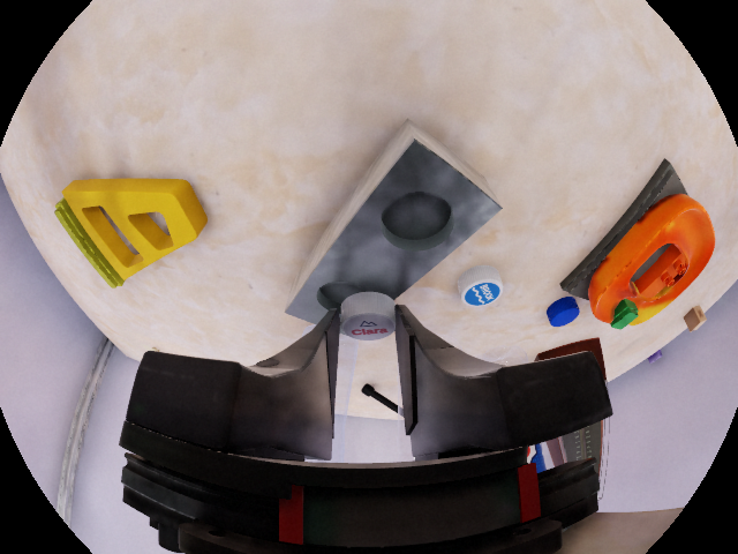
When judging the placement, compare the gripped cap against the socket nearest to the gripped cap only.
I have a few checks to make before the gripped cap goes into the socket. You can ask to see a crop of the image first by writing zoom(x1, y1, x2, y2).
zoom(260, 230, 460, 430)
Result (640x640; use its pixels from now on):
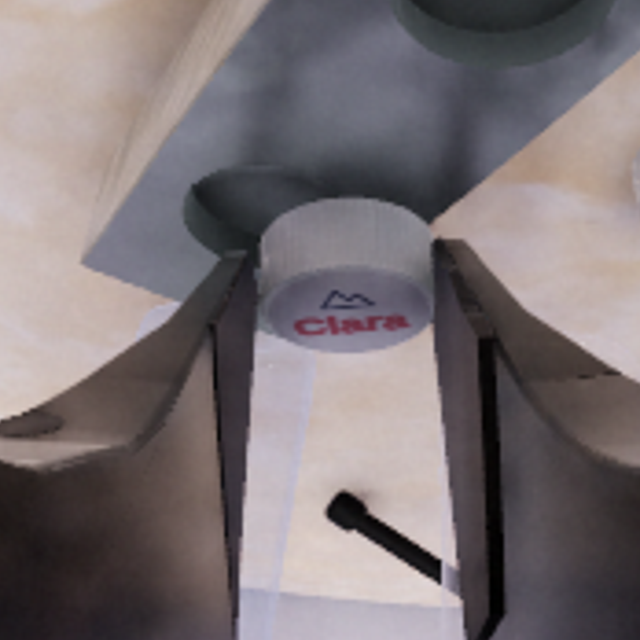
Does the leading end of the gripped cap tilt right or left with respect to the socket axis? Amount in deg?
4 degrees left
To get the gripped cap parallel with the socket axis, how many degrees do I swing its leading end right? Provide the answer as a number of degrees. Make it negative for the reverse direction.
+4
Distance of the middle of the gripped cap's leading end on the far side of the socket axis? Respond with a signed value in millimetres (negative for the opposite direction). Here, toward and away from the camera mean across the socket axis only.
+0.9
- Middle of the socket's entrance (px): (268, 221)
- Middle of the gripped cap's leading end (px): (347, 251)
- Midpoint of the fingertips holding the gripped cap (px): (347, 230)
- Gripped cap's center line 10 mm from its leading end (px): (349, 299)
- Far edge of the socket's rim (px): (267, 269)
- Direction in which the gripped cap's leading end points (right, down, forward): [-0.02, -0.75, 0.66]
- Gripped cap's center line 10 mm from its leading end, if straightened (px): (345, 299)
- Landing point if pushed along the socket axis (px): (348, 232)
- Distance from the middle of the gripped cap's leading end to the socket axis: 14.4 mm
